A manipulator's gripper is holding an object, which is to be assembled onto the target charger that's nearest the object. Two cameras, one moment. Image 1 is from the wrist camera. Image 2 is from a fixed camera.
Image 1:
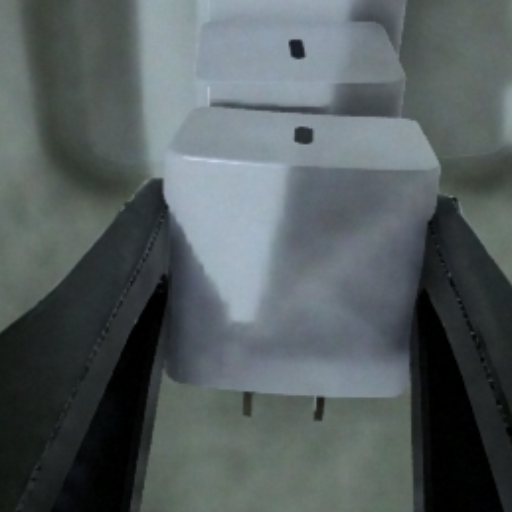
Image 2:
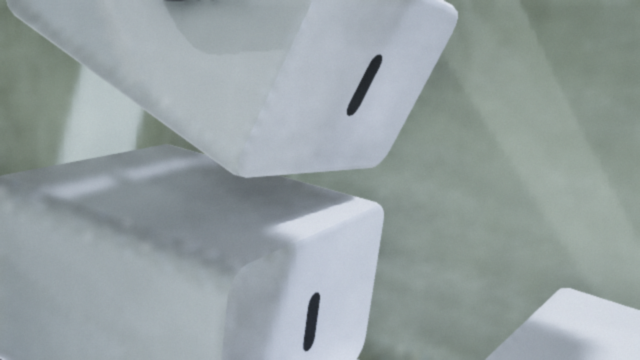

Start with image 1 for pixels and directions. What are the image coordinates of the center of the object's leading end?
[297, 219]
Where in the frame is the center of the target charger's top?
[297, 173]
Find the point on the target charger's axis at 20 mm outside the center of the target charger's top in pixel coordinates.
[306, 243]
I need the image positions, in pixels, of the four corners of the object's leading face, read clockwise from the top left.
[196, 103], [413, 116], [389, 315], [192, 303]
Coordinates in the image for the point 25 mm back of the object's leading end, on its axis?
[293, 290]
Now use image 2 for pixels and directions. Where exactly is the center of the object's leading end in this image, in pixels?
[204, 97]
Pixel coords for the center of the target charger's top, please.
[195, 189]
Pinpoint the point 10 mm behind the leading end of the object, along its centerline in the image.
[233, 31]
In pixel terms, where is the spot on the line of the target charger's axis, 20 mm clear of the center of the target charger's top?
[207, 48]
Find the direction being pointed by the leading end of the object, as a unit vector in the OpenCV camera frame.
[-0.43, 0.85, 0.29]
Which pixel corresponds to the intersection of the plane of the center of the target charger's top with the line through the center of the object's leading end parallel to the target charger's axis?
[196, 187]
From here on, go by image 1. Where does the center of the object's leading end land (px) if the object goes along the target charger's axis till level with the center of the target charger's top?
[292, 175]
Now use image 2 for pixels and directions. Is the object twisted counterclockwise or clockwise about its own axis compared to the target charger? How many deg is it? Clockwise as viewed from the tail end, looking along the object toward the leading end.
clockwise, 1 degree
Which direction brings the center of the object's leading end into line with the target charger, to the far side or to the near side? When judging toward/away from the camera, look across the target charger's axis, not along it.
near side
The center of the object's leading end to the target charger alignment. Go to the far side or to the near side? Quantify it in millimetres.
near side, 1.2 mm
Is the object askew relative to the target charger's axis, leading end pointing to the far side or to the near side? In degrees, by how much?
far side, 6 degrees
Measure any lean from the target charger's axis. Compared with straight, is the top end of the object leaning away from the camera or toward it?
Toward
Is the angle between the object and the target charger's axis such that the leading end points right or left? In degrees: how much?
left, 18 degrees
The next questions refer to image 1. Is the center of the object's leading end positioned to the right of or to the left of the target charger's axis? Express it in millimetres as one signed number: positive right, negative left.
-1.1
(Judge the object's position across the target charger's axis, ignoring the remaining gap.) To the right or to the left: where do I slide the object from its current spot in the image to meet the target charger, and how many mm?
To the right, 1.1 mm
